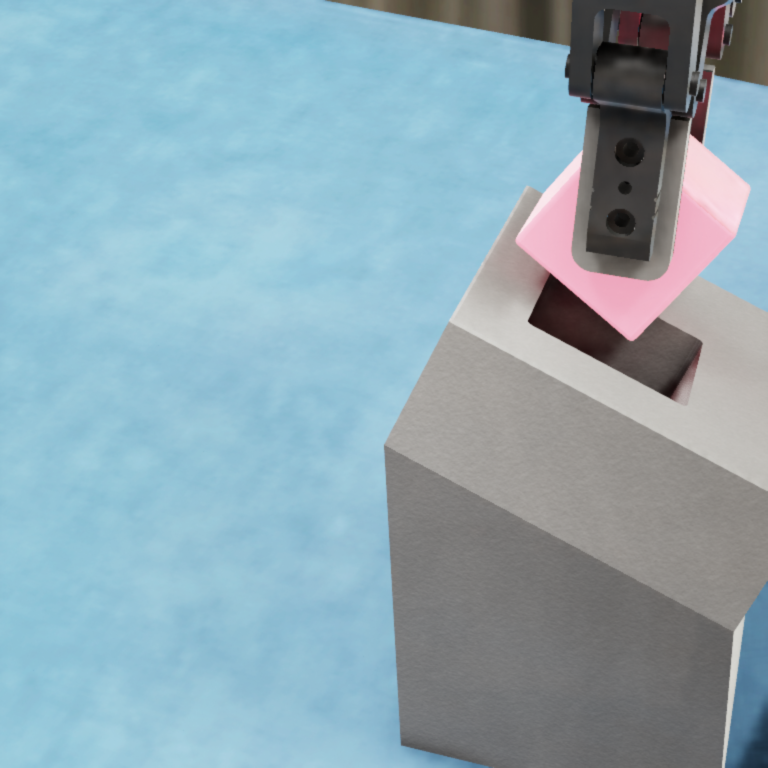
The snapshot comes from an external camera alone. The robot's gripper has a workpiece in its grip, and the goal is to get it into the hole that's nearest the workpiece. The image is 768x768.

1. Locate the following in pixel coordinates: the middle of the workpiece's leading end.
(585, 267)
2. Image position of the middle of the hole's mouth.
(618, 332)
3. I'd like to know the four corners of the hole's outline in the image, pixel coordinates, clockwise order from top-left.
(555, 262), (703, 341), (686, 407), (526, 322)
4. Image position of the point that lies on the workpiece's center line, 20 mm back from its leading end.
(640, 207)
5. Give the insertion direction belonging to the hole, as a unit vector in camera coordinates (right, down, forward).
[-0.41, 0.79, 0.45]
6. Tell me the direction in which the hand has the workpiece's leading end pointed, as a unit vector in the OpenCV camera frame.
[-0.60, 0.66, 0.46]
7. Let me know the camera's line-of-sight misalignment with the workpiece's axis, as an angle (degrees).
69.0°
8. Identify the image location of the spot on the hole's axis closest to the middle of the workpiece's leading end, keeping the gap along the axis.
(628, 315)
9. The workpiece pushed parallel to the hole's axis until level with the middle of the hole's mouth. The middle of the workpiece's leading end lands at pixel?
(575, 284)
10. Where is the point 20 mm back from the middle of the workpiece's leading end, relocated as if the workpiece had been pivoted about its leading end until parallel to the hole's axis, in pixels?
(624, 196)
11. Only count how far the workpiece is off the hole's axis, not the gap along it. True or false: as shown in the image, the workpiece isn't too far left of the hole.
False
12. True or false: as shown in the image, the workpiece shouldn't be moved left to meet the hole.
True
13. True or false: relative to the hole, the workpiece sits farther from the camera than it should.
True
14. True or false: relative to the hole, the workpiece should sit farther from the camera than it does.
False
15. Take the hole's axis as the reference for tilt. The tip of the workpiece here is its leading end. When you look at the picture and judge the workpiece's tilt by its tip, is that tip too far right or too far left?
The tip is too far left.
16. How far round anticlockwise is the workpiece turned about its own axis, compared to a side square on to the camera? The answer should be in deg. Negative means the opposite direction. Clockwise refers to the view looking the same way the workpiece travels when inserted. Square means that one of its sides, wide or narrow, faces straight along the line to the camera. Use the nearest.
6.0
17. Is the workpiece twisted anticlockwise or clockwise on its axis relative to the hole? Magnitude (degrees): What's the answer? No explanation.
clockwise, 1.1°
